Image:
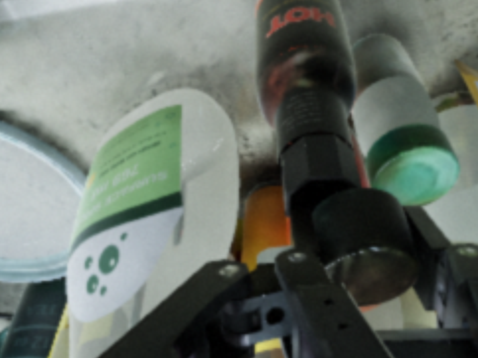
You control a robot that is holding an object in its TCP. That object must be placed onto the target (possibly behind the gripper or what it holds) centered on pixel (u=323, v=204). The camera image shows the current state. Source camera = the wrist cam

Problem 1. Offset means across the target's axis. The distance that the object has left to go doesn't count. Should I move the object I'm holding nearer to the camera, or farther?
I should move it nearer.
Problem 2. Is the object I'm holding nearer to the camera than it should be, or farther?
It's farther than it should be.
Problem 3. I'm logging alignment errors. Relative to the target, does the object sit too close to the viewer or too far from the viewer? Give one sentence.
It sits too far from the viewer.
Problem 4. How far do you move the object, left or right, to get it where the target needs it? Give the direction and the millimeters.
10 mm left
